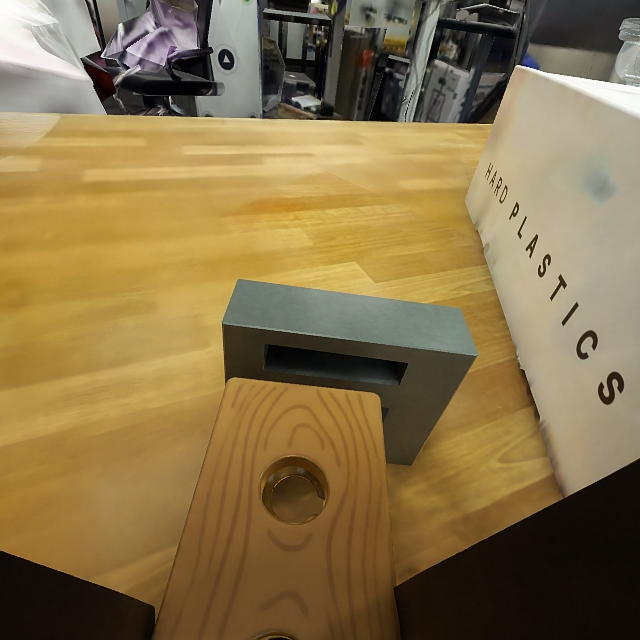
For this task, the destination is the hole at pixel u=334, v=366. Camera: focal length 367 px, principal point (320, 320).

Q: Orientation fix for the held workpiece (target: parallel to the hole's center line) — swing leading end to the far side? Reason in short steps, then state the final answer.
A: If it were straight, the held workpiece would be seen about 52° from end-on
It's seen about 55° from end-on
Its tail end leans 55 - 52 = 3° to the far side, so its leading end points to the near side
Answer: yes
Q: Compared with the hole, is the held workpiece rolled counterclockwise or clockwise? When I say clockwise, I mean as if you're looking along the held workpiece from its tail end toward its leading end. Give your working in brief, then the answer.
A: Across its leading end, its midline runs from (230, 384) to (375, 398)
Matched to the hole, that would run from (230, 382) to (374, 400)
So it's rolled about 3° counterclockwise
Answer: counterclockwise
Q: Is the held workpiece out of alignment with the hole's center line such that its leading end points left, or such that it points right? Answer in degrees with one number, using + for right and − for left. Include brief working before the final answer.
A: Leading end at (303, 391)
30 mm back along its center line: (291, 508)
If it were straight, that would be at (292, 505)
The difference has a component of 1.5 px left
At about 4.71 px/mm, that's 1.5 / 4.71 = 0.3 mm
Its tail end leans asin(0.3 / 30) = 1° that way, so its leading end points right
Answer: 1
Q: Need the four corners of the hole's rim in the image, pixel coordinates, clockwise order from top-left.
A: (264, 343), (409, 361), (398, 386), (263, 370)
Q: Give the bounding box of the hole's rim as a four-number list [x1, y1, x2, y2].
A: [263, 343, 409, 386]
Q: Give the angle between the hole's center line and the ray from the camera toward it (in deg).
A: 48°
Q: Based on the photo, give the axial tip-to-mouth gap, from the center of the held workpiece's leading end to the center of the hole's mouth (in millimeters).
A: 8.8 mm
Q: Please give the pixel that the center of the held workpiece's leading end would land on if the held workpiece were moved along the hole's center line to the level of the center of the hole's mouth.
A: (305, 367)
